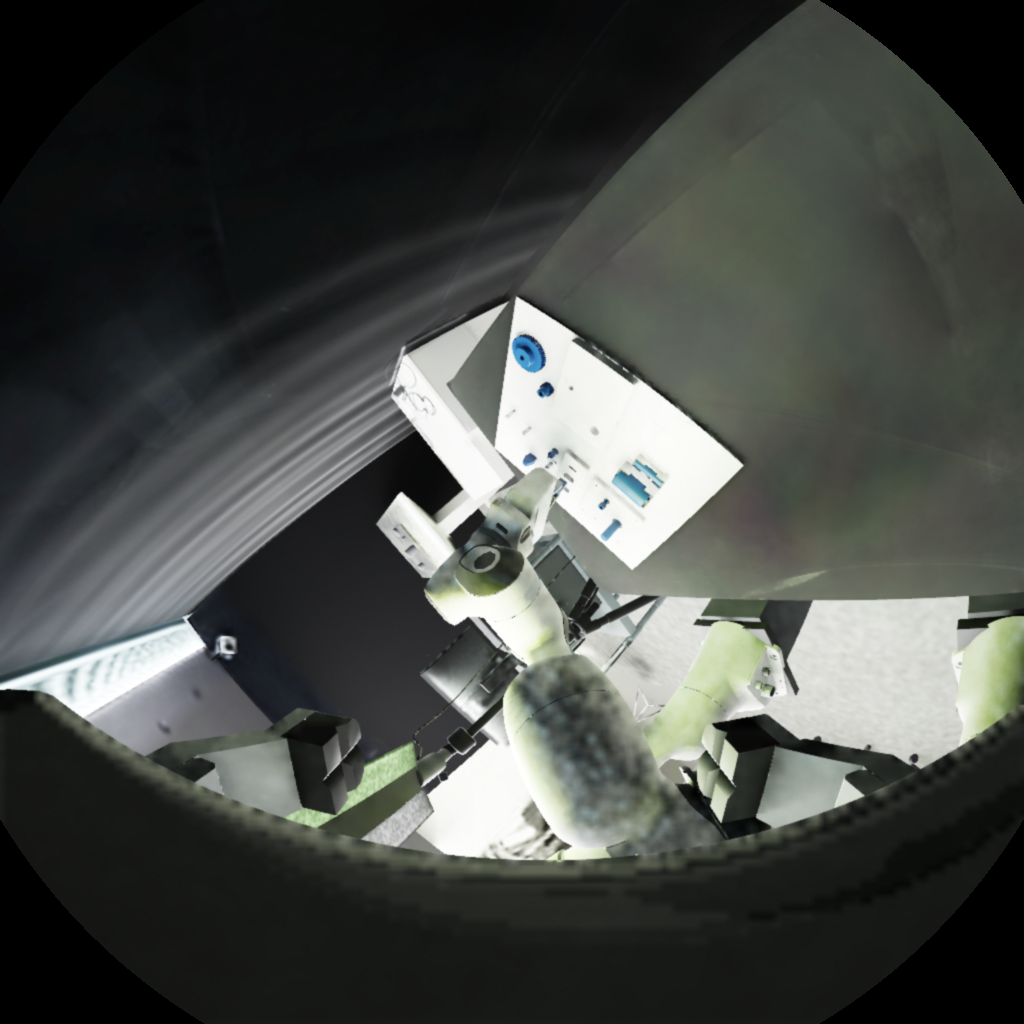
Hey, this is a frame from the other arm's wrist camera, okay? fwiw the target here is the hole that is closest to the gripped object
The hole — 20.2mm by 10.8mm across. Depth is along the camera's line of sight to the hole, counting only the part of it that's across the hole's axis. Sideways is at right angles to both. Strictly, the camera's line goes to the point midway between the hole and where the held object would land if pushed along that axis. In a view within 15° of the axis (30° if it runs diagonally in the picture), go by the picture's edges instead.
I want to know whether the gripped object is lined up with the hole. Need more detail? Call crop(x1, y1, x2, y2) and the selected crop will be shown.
crop(520, 430, 620, 530)
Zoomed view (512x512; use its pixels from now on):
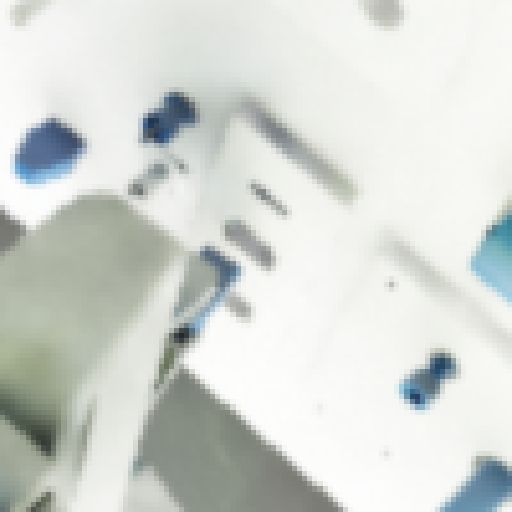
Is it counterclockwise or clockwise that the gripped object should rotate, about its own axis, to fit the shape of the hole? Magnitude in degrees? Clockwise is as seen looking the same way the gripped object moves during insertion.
Unclear from this view: probably between 13° clockwise and 36° counterclockwise. I'd look again from closer, or from another side.
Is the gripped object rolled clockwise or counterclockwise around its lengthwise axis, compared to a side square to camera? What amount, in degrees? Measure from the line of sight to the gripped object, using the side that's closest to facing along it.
Can't tell exactly from this view: probably between 27° clockwise and 22° counterclockwise. I'd look again from closer, or from another side.
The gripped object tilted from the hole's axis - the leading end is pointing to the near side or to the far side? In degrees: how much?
Unclear from this view: somewhere between 6° to the near side and 25° to the far side. I'd look again from closer, or from another side.
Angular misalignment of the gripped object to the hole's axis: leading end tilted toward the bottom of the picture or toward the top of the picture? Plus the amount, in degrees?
Hard to tell from this view: somewhere between 16° up and 15° down. I'd look again from closer, or from another side.
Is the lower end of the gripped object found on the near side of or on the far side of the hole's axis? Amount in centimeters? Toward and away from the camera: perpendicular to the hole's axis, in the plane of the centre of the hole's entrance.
Can't tell exactly from this view: somewhere between 0.7 cm to the near side and 0.8 cm to the far side. A closer look or another angle would help.
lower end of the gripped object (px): (222, 262)
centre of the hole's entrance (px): (251, 245)
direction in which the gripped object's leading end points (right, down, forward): [0.61, -0.67, 0.42]
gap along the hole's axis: 1.2 cm
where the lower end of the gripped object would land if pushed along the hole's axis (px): (245, 241)
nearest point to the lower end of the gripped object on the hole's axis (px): (229, 265)
